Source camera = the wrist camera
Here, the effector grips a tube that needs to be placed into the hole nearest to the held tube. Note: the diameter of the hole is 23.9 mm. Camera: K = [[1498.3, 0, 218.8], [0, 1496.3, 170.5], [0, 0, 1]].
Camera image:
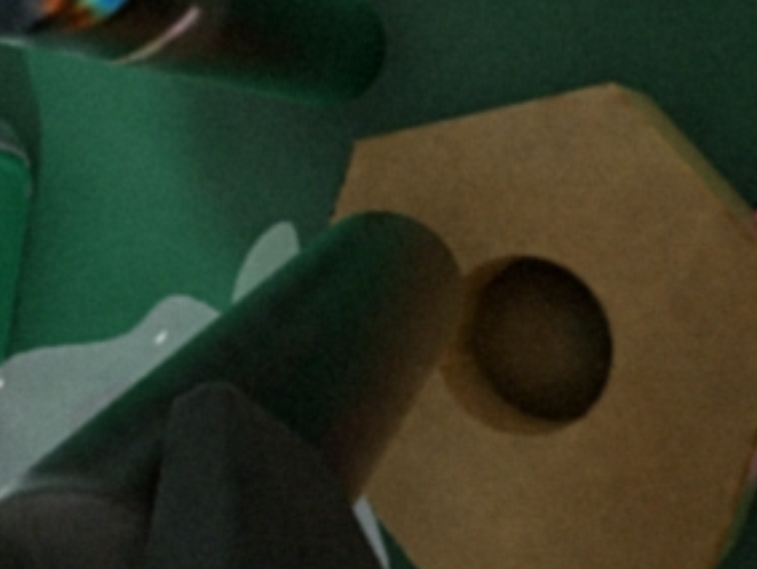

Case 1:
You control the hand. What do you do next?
Tilt the tube's back end 12 degrees toward the top of the picture and 8 degrees further from the camera, pivoting on its leading end. Shift the tube 10 mm toward the bottom of the picture and 7 mm nearer to the camera. Then guide it straight in.
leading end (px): (382, 290)
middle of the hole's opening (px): (521, 345)
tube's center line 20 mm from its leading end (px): (347, 331)
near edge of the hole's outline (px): (610, 329)
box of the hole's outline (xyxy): [434, 254, 612, 436]
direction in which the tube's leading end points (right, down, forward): [0.29, -0.14, 0.95]
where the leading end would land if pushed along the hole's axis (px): (453, 282)
